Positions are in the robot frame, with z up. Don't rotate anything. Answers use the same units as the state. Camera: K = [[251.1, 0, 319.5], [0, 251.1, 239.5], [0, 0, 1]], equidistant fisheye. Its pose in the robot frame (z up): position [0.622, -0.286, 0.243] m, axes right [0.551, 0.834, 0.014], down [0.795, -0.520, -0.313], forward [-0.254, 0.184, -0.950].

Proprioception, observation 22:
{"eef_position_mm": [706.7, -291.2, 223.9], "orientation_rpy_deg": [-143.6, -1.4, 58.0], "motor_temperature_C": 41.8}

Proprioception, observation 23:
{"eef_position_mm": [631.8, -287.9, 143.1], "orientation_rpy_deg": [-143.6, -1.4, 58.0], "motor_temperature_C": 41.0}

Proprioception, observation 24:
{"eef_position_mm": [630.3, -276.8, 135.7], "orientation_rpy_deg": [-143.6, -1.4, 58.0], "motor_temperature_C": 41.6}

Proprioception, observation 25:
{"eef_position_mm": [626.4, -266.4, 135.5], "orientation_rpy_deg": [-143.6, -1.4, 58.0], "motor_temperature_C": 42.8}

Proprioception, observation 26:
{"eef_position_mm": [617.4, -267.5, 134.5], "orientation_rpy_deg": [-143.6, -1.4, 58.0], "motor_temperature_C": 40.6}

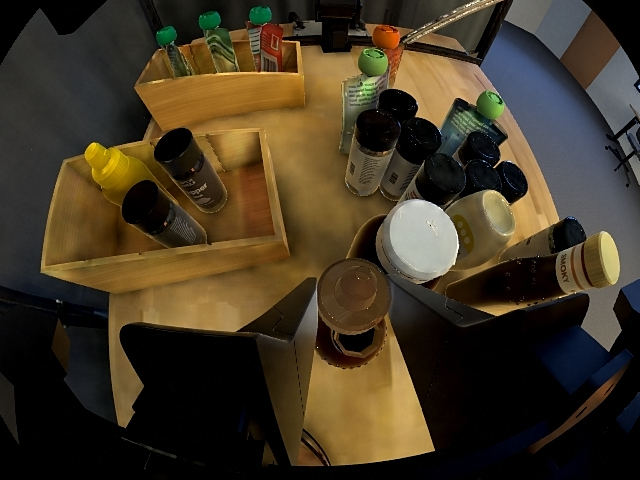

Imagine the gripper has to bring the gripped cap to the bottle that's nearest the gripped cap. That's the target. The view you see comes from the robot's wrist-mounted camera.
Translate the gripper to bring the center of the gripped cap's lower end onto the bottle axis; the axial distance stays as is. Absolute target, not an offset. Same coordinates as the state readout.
[634.6, -270.9, 134.5]

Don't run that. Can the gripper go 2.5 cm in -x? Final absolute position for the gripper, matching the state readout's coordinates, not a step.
[592.4, -267.5, 134.5]
